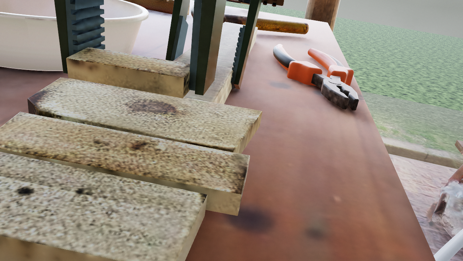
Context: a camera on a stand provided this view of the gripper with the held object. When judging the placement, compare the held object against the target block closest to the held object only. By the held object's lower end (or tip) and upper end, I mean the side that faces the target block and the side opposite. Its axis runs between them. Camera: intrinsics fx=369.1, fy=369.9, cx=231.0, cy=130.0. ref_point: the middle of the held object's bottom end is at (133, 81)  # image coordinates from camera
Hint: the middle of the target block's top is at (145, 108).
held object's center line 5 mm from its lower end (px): (133, 70)
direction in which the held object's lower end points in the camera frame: [-0.10, 0.87, 0.49]
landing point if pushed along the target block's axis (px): (132, 113)
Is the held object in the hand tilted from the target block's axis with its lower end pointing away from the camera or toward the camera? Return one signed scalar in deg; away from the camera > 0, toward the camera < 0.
+4.6
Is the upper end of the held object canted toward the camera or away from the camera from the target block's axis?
toward
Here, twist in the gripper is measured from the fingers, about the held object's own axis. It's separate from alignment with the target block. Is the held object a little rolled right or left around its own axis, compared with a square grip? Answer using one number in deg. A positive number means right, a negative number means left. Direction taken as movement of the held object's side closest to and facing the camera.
-1.3
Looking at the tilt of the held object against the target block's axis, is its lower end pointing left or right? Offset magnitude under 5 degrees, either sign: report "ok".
ok
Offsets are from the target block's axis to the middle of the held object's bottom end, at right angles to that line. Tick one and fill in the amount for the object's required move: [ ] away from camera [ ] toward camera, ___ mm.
Away from camera, 6.5 mm
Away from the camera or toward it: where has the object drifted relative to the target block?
Toward it
